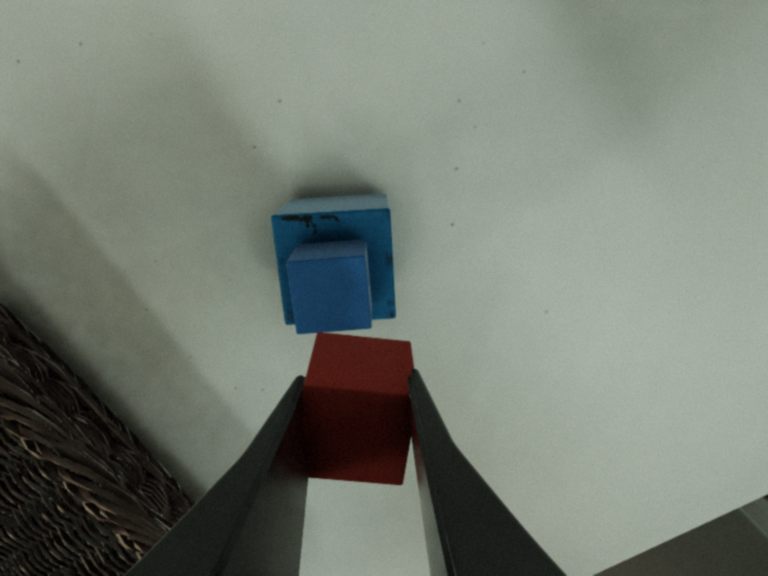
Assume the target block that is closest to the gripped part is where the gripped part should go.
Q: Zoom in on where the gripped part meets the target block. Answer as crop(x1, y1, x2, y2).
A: crop(190, 170, 490, 470)
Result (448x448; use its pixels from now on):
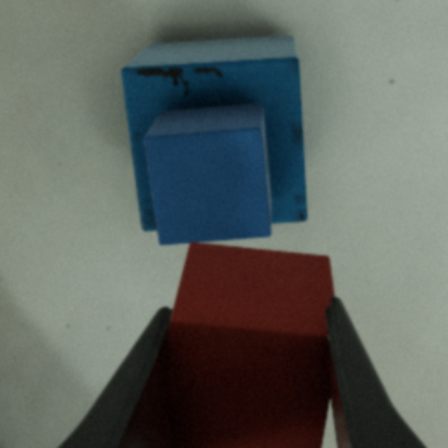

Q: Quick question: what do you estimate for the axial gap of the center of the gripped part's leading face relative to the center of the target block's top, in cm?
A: 3.75

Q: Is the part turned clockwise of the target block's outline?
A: Yes.

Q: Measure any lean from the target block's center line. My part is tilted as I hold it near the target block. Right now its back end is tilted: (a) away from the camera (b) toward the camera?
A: a

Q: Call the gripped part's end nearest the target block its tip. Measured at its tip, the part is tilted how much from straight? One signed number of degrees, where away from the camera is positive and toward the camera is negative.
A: -4°

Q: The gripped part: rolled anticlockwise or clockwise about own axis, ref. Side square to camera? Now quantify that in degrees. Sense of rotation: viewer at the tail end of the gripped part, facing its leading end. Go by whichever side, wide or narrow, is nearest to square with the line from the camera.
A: 3 deg clockwise

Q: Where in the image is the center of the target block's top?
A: [208, 188]

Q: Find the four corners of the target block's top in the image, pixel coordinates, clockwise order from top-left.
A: [142, 136], [261, 127], [271, 238], [158, 247]

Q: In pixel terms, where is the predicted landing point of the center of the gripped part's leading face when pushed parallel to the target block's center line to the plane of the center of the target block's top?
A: [257, 238]

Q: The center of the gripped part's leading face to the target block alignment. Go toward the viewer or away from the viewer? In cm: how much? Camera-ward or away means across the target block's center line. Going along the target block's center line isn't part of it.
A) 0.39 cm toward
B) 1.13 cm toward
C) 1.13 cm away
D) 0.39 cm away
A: B

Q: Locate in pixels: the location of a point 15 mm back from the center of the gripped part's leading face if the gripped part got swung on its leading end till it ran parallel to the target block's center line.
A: [250, 347]

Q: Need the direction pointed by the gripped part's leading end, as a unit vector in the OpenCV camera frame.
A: [-0.01, -0.38, 0.93]

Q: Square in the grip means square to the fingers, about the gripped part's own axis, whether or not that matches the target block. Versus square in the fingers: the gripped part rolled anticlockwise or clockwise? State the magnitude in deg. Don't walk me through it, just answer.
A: 10 deg clockwise

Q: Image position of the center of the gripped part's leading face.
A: [253, 309]
